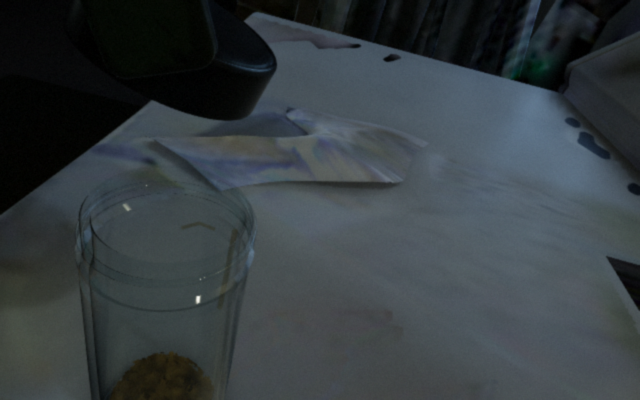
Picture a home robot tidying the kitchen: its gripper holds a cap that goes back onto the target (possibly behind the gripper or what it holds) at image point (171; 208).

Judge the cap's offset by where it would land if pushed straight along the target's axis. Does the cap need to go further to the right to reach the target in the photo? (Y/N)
Y

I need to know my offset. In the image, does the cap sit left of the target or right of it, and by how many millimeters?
Left of it, 1.6 mm

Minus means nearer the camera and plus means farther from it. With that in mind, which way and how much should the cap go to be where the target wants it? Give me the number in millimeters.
-20.8 mm

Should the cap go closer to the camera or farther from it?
Closer

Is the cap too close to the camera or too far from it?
Too far

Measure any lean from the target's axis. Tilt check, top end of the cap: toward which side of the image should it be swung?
Left

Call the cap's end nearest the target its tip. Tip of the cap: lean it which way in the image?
Right
